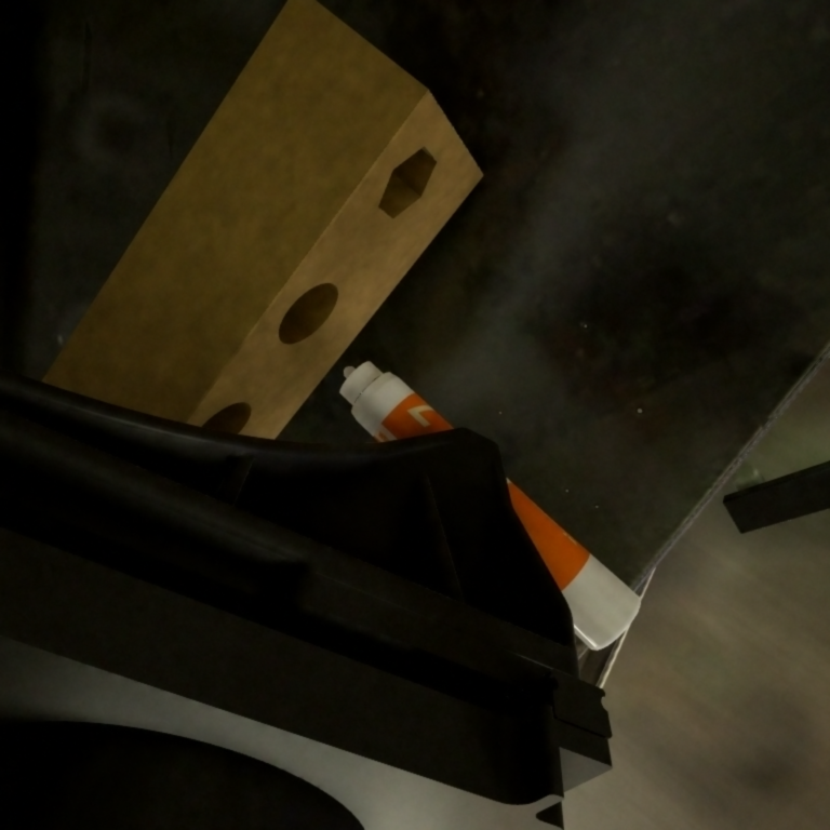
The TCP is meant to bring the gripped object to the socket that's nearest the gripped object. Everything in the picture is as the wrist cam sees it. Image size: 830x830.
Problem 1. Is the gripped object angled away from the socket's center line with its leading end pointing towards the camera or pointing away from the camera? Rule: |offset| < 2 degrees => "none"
Towards

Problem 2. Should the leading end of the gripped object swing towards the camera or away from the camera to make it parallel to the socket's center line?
Away
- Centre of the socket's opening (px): x=309, y=314
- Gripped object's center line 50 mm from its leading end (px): x=473, y=489
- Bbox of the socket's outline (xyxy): [278, 283, 338, 344]
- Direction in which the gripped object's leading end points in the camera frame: [-0.72, -0.68, 0.15]
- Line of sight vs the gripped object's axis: 74 degrees
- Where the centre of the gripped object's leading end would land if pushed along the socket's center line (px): x=299, y=324
